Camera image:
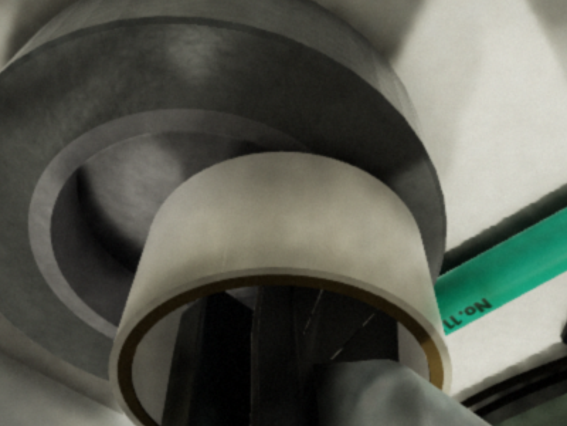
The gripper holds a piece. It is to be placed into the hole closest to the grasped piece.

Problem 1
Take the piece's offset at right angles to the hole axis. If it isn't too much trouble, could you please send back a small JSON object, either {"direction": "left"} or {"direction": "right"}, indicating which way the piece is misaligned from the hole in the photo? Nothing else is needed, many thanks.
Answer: {"direction": "right"}

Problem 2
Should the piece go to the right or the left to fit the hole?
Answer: It should go to the left.
